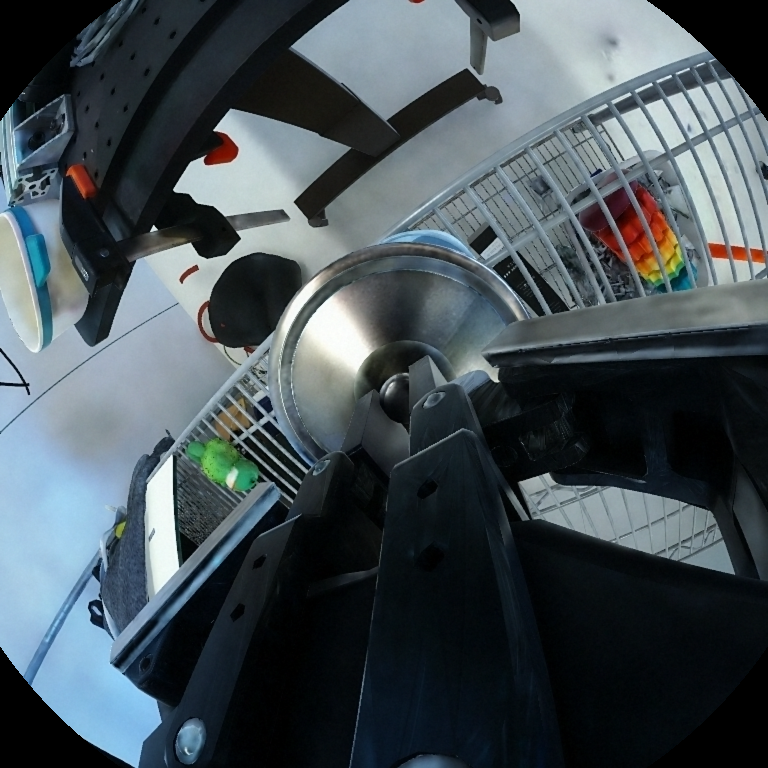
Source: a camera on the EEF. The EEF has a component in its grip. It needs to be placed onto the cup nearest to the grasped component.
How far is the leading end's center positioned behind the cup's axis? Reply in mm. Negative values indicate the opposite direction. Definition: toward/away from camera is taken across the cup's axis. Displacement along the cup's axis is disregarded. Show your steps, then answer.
Leading end at [405, 386], cup at [419, 301]
Gap along the axis ≈ 13.3 mm
Pushed straight on, it lands at [411, 368]
Its miss has a component of 65.5 px away from the viewer
Scale that way ≈ 2.46 px/mm
Offset = 65.5 / 2.46 = 26.6 mm
Final answer: 26.6

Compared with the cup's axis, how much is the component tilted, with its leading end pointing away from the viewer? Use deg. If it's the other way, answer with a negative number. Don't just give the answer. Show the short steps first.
Leading end at [405, 386]
10 mm back along its center line: [406, 398]
If it were straight, that would be at [400, 403]
The difference has a component of 6.1 px toward the viewer
At about 2.47 px/mm, that's 6.1 / 2.47 = 2.5 mm
Its rear end leans asin(2.5 / 10) = 14° that way, so its leading end points away from the viewer
Final answer: 14
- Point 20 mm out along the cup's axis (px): [410, 322]
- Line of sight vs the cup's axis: 19 deg
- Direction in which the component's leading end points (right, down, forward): [0.04, -0.35, 0.93]
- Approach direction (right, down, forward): [0.22, -0.53, 0.82]
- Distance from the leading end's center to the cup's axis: 27.0 mm
